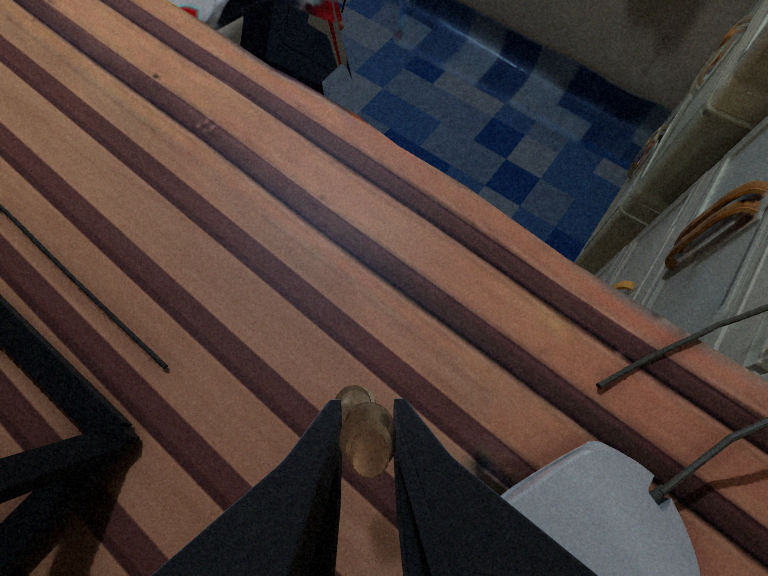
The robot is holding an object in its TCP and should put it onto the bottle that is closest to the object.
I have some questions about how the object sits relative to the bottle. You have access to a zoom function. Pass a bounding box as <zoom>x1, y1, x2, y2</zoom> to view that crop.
<zoom>290, 380, 440, 530</zoom>
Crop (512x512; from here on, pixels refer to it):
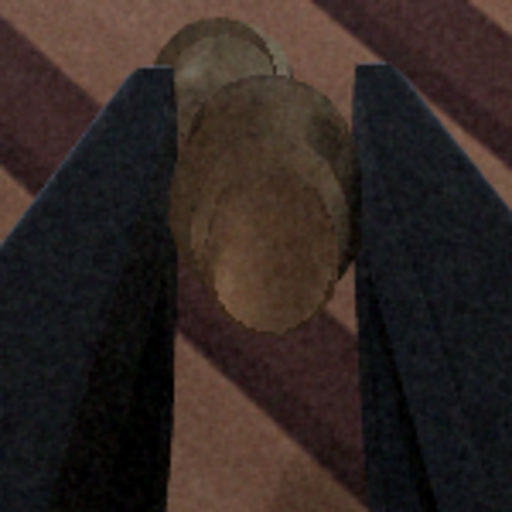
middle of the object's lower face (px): (267, 165)
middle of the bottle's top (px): (215, 78)
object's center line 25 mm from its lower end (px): (270, 252)
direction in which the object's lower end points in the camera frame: [-0.04, 0.11, 0.99]
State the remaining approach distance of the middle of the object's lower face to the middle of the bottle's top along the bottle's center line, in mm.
Unclear from nearly end-on: roughly 5 to 20 mm. A look from the side would settle it.
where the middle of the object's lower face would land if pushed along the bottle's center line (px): (270, 174)
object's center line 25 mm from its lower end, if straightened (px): (258, 136)
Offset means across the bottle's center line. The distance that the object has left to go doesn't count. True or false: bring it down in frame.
False
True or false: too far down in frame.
True
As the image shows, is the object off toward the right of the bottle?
Yes
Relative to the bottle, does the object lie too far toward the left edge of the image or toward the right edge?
It lies too far toward the right edge.
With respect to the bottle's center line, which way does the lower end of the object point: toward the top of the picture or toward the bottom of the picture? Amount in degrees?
up, 16 degrees
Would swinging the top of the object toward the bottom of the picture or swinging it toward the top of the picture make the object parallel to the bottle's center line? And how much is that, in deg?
up, 16 degrees
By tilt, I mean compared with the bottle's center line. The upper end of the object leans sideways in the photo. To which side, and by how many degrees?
Right, 2°
